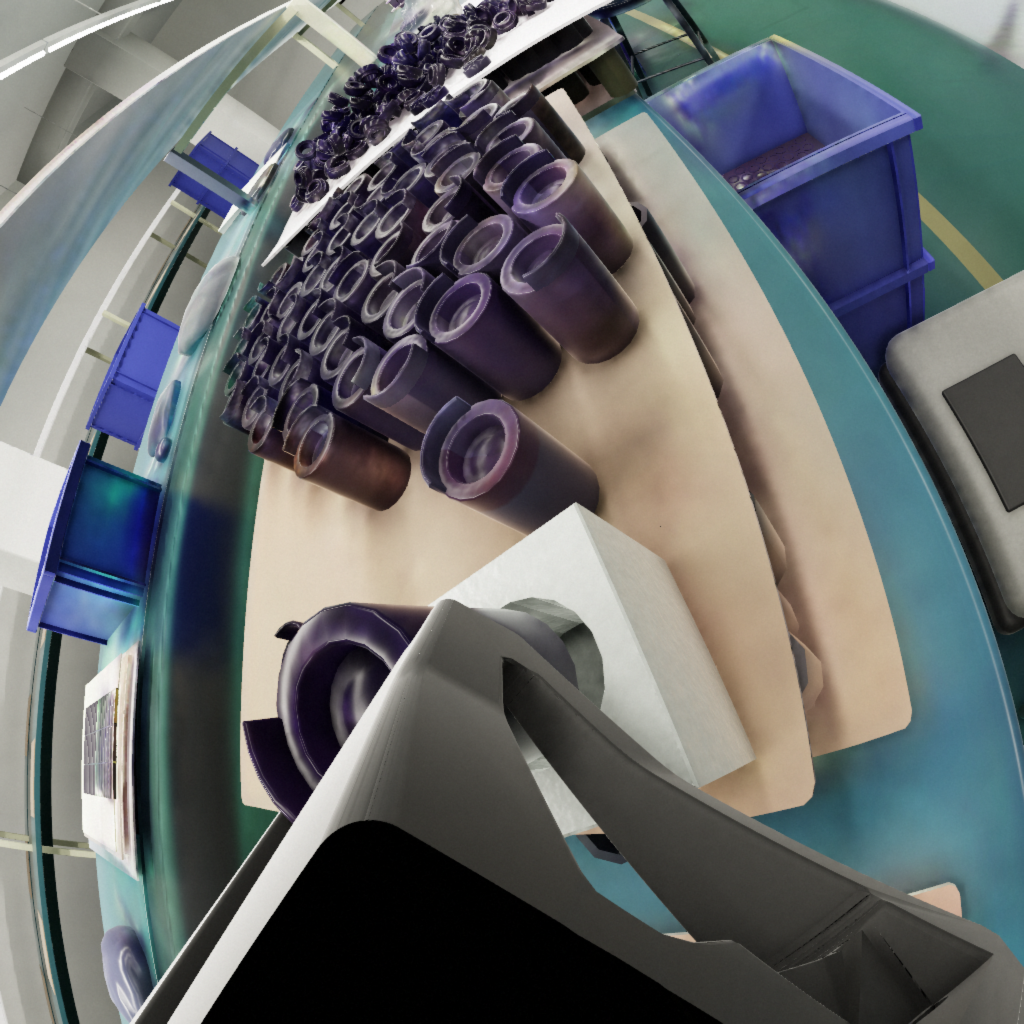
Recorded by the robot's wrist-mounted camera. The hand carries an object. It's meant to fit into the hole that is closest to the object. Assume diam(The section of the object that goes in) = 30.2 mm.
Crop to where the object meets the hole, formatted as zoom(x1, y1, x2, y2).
zoom(260, 394, 890, 1024)
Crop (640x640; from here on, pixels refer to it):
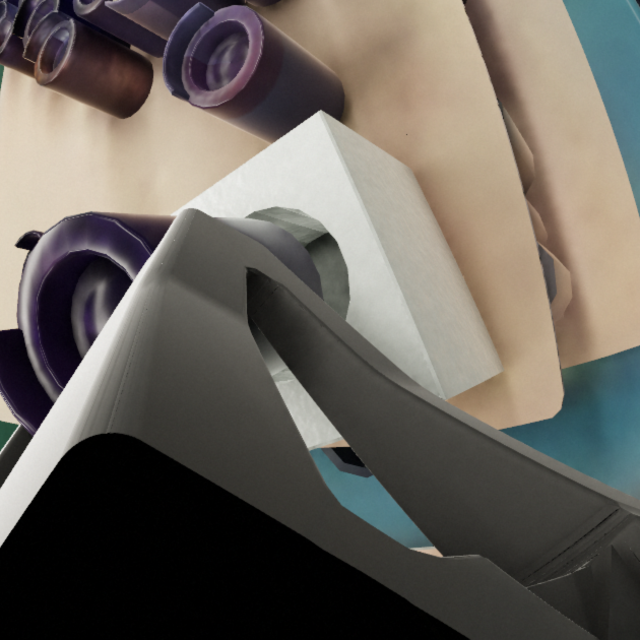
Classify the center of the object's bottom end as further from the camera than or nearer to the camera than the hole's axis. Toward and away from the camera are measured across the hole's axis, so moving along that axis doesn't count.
Further
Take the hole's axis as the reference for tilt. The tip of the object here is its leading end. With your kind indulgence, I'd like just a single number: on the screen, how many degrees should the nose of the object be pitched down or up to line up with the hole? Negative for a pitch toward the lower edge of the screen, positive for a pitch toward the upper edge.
-9°
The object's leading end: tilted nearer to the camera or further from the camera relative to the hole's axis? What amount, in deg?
10° further
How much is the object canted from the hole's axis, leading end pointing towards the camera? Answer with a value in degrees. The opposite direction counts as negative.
-10
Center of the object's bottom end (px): x=249, y=297
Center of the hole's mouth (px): x=268, y=294
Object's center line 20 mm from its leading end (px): x=190, y=311
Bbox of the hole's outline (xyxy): [202, 207, 349, 383]
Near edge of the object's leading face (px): x=325, y=301
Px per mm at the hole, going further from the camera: 4.2
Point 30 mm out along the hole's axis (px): x=154, y=280
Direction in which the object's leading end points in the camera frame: [0.46, 0.17, 0.87]
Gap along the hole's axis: 3.8 mm
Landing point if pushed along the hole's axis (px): x=261, y=298
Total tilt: 14°
